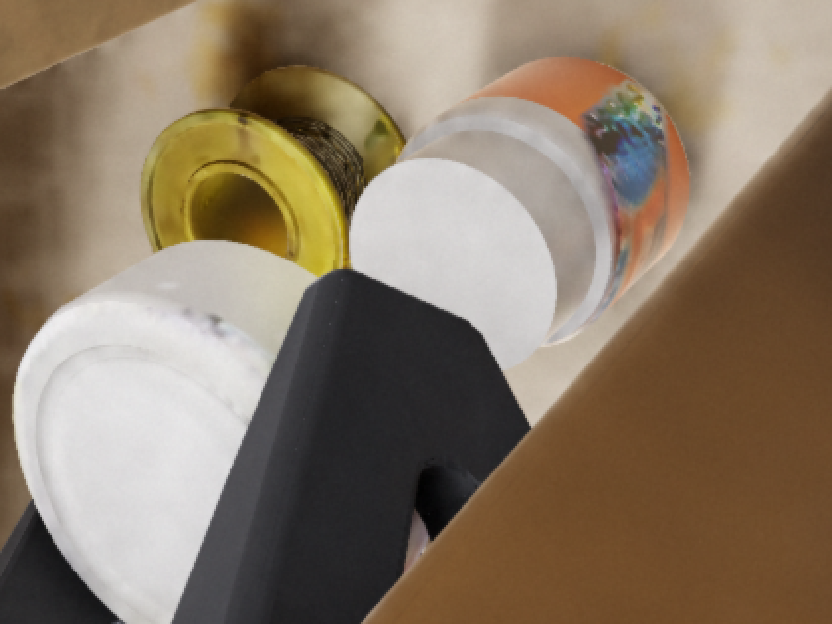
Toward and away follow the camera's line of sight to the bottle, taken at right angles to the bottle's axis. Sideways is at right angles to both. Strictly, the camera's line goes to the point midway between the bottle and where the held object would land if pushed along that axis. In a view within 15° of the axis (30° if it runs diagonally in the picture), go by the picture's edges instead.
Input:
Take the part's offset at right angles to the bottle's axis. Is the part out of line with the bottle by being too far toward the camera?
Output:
Yes
